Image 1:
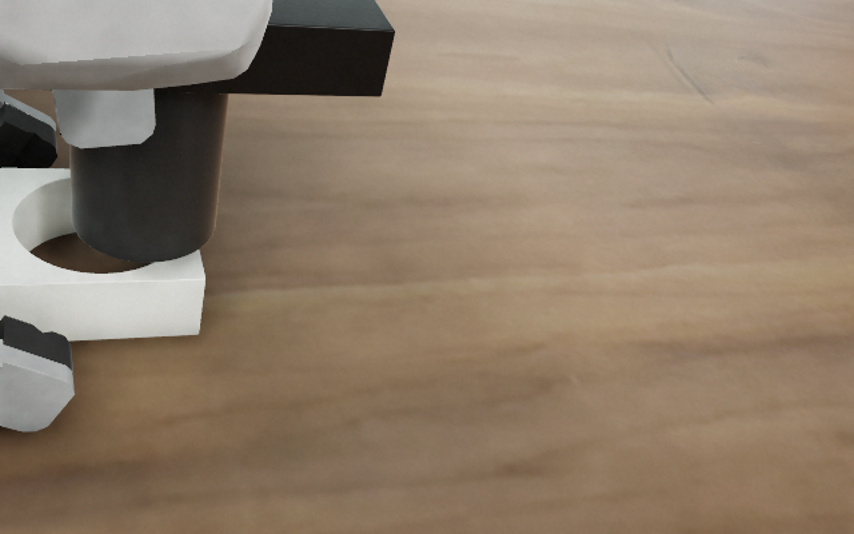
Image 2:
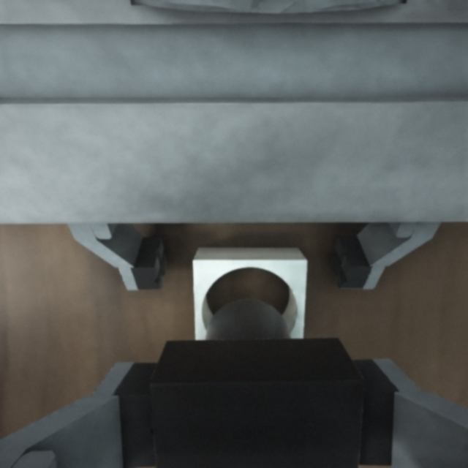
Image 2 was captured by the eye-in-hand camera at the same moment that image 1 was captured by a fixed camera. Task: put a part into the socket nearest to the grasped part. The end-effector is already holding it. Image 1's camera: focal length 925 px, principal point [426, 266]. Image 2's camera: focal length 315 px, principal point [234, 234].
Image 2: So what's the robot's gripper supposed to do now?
Move the part 2 mm right and 11 mm towards the camera. Then guide it straight in.
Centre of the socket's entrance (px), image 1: [99, 221]
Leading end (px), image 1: [145, 219]
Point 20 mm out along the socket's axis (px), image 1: [101, 156]
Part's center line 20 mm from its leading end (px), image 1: [147, 155]
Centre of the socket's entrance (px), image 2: [249, 312]
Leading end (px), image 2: [247, 337]
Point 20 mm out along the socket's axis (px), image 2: [252, 337]
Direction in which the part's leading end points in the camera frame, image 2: [0.01, -0.20, 0.98]
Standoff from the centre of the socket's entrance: 1 mm
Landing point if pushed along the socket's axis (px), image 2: [247, 336]
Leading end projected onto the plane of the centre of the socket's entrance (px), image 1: [144, 223]
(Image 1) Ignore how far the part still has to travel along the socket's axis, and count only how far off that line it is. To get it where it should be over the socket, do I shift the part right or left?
left
